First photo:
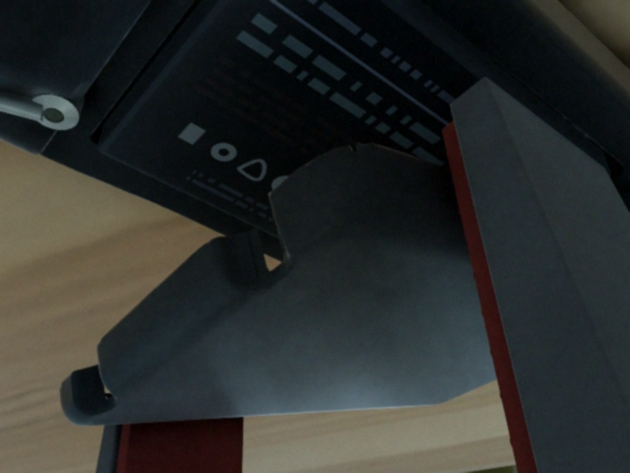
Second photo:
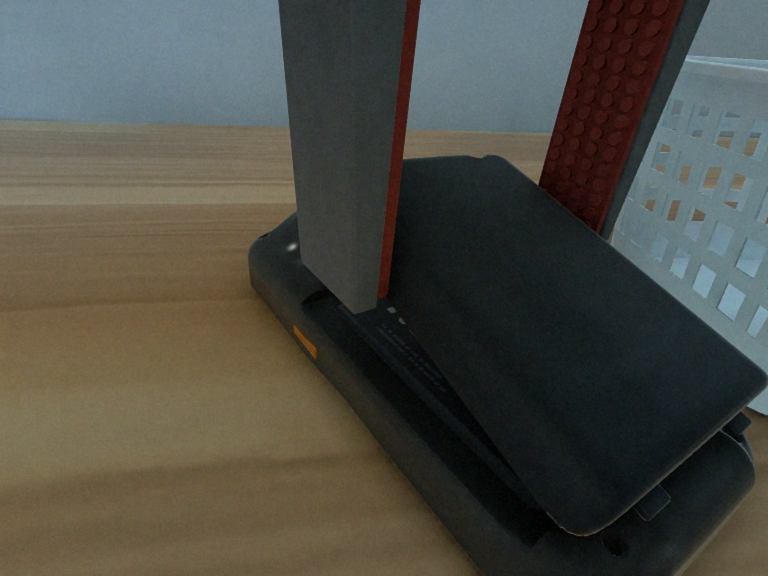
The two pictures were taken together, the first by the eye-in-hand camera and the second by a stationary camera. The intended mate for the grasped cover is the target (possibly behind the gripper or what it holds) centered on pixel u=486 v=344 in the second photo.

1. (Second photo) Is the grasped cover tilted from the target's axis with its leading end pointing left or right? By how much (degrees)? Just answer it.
left, 15°

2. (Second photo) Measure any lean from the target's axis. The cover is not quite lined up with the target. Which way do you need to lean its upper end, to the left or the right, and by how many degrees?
To the left, 15°

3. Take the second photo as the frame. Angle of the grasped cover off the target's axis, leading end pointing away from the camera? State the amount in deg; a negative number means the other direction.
+9

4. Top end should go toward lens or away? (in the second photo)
away

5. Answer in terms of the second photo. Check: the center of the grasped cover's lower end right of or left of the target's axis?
right

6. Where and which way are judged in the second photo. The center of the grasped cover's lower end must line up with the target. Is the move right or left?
left

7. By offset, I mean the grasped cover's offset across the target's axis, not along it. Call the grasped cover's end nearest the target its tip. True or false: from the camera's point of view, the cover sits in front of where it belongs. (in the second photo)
True

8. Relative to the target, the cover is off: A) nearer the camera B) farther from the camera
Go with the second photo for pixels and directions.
A

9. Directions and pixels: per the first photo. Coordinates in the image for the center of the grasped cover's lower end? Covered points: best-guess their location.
[396, 316]

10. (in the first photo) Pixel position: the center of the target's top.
[360, 165]

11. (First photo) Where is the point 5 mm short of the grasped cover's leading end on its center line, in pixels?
[406, 345]

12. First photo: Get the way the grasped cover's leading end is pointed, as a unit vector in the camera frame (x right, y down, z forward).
[-0.26, -0.86, 0.45]

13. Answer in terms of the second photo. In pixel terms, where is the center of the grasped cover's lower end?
[524, 287]

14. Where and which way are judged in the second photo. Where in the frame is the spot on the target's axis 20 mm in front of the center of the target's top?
[500, 279]

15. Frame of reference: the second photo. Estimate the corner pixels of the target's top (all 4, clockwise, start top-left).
[334, 304], [466, 266], [674, 392], [527, 496]

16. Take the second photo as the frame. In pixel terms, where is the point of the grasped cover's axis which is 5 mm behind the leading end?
[535, 271]

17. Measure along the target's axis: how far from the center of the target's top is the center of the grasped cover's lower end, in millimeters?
24.2 mm

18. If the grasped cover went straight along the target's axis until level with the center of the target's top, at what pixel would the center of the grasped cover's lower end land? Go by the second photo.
[503, 371]

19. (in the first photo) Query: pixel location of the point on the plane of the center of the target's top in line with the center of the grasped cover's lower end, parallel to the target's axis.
[385, 201]

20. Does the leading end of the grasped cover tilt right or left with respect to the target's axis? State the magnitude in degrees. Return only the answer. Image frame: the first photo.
left, 13°

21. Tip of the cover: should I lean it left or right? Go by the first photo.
Right.
